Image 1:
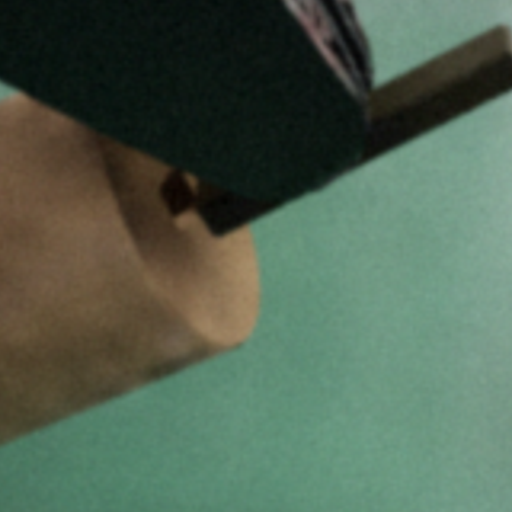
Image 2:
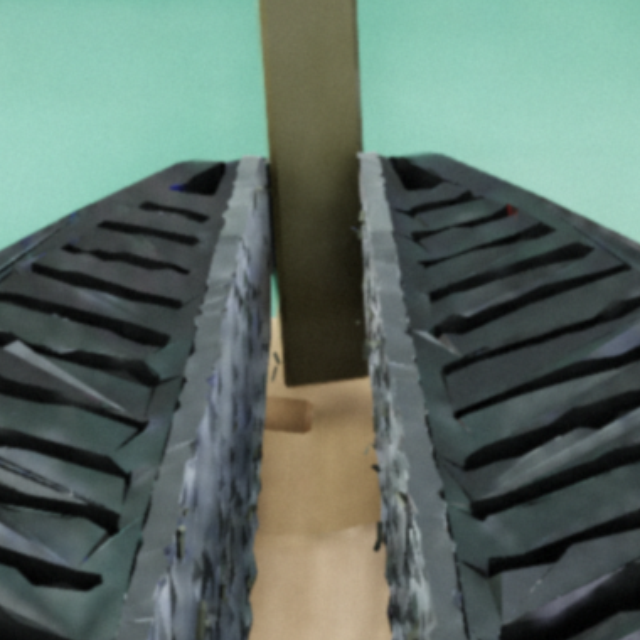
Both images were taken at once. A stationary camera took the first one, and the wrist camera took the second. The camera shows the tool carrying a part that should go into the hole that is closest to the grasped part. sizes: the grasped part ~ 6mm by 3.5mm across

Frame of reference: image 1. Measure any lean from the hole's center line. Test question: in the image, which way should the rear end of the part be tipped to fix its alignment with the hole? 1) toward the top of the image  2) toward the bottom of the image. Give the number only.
2

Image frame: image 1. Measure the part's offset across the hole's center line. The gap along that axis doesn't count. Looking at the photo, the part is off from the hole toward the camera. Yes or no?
Yes

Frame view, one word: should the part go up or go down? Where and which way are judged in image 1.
up

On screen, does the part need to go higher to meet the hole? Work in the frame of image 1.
Yes

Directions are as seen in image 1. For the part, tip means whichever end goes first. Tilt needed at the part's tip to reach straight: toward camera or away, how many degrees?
Away, 8°

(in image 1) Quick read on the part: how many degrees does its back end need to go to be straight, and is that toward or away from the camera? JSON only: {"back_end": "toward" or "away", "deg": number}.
{"back_end": "toward", "deg": 8}
